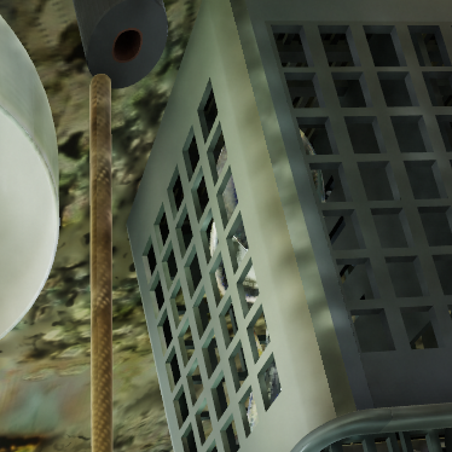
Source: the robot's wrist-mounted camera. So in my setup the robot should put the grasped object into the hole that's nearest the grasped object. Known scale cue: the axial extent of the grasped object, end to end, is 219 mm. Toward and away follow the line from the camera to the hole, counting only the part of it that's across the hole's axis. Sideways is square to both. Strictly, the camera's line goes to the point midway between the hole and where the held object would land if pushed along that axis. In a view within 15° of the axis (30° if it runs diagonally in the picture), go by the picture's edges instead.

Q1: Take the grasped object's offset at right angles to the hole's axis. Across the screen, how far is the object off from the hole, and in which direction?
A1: 8.2 mm to the left
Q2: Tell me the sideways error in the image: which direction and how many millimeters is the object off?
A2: Left, 8.2 mm
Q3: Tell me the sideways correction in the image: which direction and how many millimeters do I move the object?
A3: Right, 8.2 mm
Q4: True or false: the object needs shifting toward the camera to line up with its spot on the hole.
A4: False
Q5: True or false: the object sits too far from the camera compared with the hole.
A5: False
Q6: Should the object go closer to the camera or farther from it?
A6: Farther
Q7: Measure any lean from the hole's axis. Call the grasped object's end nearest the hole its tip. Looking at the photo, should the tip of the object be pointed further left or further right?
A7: It should be pointed further left.
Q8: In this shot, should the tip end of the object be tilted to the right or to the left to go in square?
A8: It should be tilted to the left.
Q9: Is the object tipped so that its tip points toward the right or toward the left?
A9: Its tip points toward the right.
